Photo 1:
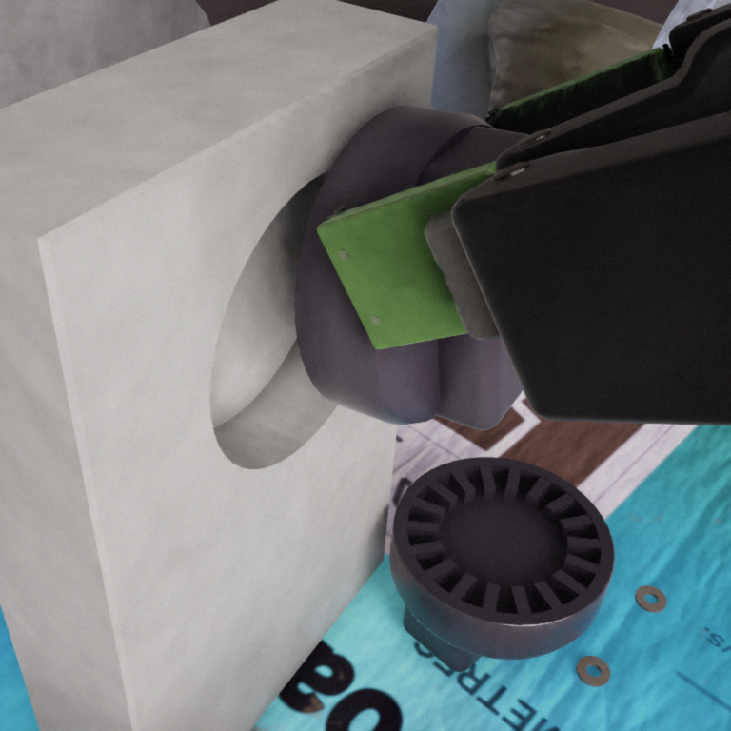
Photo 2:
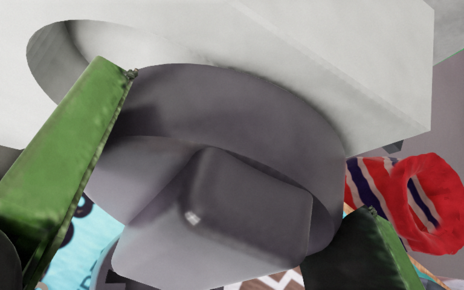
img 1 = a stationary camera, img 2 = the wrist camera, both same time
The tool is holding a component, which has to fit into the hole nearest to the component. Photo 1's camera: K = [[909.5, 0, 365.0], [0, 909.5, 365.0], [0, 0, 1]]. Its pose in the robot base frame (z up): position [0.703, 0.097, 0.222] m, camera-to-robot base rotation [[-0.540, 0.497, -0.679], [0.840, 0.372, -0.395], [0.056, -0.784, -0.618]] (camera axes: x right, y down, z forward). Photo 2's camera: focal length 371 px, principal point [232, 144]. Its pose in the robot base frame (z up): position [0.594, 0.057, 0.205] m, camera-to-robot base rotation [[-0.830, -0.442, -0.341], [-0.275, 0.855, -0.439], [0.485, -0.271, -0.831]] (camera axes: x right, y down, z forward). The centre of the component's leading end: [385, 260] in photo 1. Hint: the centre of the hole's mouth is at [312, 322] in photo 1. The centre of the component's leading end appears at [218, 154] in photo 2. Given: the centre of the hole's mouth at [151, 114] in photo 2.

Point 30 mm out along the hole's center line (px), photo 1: [446, 378]
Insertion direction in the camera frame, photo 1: [-0.85, -0.36, 0.38]
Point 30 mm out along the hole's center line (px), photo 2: [104, 225]
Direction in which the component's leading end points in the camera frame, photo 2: [0.22, -0.81, 0.55]
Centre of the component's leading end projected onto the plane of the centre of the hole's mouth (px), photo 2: [223, 136]
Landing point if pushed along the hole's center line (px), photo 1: [362, 252]
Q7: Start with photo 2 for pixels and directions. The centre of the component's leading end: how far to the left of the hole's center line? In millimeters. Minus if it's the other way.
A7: -19.4
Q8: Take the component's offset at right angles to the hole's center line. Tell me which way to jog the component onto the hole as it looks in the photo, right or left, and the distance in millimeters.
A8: Left, 19.4 millimeters
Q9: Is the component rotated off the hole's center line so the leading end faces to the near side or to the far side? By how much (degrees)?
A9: Far side, 7.7°
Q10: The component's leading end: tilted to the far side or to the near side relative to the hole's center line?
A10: Far side
